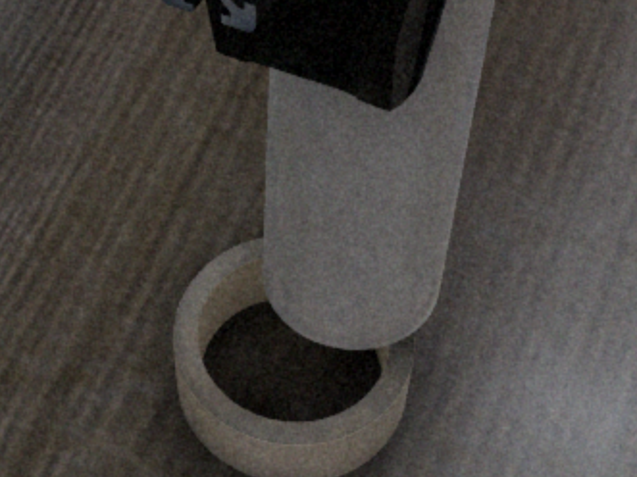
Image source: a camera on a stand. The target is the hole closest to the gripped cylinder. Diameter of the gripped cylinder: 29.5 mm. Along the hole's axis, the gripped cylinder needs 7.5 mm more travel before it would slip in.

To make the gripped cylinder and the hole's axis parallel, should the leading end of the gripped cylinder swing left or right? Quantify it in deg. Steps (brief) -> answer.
Leading end at (350, 278)
30 mm back along its center line: (363, 160)
If it were straight, that would be at (361, 175)
The difference has a component of 0.9 px right
At about 6.65 px/mm, that's 0.9 / 6.65 = 0.1 mm
Its back end leans asin(0.1 / 30) = 0° that way
Answer: 0 degrees
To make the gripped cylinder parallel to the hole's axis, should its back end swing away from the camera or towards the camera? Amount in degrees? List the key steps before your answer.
If it were straight, the gripped cylinder would be seen about 32° from end-on
It's seen about 37° from end-on
Its back end leans 37 - 32 = 5° away from the camera, so its leading end points towards the camera
Answer: 5 degrees towards
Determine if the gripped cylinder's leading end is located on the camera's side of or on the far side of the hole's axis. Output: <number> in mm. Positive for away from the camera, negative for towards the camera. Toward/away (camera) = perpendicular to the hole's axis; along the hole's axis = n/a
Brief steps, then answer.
Leading end at (350, 278), hole at (293, 334)
Gap along the axis ≈ 7.5 mm
Pushed straight in, it lands at (347, 300)
Its miss has a component of 38.6 px away from the camera
Scale that way ≈ 5.07 px/mm
Offset = 38.6 / 5.07 = 7.6 mm
Answer: 7.6
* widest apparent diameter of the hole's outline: 192 px
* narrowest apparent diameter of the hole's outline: 167 px
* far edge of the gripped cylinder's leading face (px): (354, 210)
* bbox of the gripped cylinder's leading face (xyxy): [262, 210, 438, 351]
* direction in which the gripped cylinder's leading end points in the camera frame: [0.06, 0.67, 0.74]
